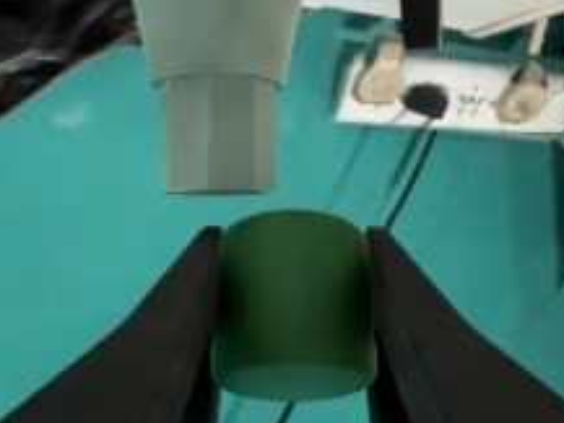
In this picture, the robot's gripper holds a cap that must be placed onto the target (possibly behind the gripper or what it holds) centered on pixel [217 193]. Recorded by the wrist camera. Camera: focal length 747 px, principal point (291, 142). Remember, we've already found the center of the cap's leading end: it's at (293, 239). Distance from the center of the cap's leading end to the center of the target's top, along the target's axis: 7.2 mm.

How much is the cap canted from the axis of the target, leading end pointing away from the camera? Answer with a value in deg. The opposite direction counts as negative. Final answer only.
+26
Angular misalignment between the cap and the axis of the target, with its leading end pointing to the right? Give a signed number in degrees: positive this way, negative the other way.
+2
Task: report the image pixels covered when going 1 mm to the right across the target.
6.5
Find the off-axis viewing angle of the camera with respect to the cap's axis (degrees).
65
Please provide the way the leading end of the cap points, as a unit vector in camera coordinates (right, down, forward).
[0.00, -0.84, 0.54]
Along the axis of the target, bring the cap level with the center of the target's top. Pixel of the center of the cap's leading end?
(292, 192)
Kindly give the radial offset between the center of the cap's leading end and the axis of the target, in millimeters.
11.6
